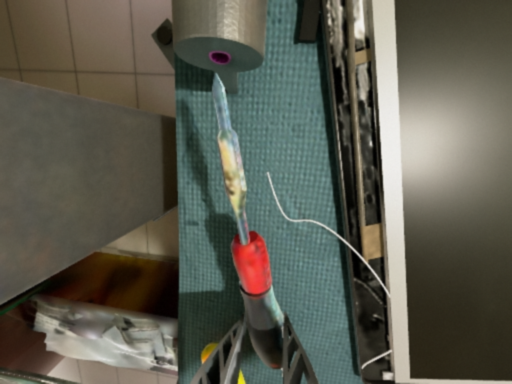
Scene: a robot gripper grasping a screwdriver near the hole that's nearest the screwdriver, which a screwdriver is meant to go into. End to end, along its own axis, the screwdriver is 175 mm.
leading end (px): [215, 73]
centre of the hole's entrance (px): [220, 58]
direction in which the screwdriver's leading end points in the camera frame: [-0.19, -0.91, -0.37]
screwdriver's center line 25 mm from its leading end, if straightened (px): [214, 143]
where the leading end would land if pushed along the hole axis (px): [215, 59]

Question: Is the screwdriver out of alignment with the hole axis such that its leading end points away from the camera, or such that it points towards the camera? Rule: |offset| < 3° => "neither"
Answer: towards

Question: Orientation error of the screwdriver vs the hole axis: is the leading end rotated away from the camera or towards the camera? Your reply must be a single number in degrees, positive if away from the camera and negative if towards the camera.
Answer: -5

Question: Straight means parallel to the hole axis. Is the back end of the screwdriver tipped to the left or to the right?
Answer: right

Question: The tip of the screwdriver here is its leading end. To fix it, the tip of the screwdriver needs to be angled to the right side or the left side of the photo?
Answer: It needs to be angled to the right side.

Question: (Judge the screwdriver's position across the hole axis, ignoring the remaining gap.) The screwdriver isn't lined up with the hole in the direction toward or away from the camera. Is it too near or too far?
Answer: Too far

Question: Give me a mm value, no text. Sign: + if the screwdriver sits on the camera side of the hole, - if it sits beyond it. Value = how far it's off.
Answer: -2.1
